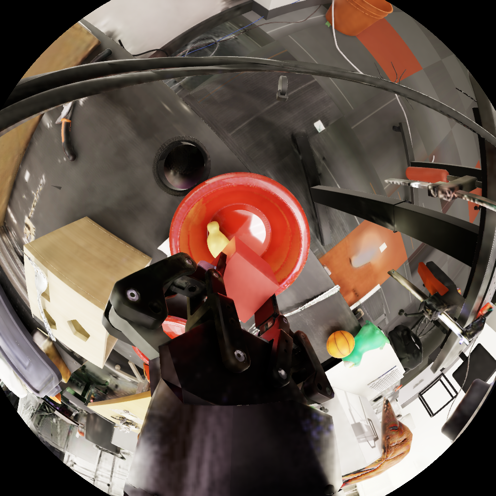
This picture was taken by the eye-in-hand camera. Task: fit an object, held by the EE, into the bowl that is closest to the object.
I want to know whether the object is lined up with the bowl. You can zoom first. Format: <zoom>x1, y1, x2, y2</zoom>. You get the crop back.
<zoom>80, 120, 330, 370</zoom>
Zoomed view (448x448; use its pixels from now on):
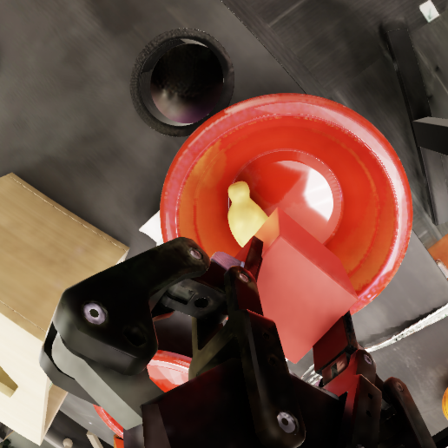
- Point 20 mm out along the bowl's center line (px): (288, 243)
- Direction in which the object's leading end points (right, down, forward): [-0.07, -0.32, 0.95]
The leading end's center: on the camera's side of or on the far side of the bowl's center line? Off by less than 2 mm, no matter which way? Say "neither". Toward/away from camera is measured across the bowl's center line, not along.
Far side
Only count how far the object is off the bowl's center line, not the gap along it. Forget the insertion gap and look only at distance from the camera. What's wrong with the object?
Too far from the camera.
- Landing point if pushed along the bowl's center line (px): (282, 238)
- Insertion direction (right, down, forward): [-0.07, -0.36, 0.93]
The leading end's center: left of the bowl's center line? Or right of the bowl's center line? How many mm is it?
Left, 3.5 mm
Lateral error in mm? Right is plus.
-3.5 mm
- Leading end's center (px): (284, 263)
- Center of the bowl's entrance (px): (287, 231)
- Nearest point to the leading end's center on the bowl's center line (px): (289, 255)
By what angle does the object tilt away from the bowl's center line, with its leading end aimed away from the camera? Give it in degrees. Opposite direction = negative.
2.8
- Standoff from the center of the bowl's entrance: 37.0 mm
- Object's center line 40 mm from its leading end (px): (285, 298)
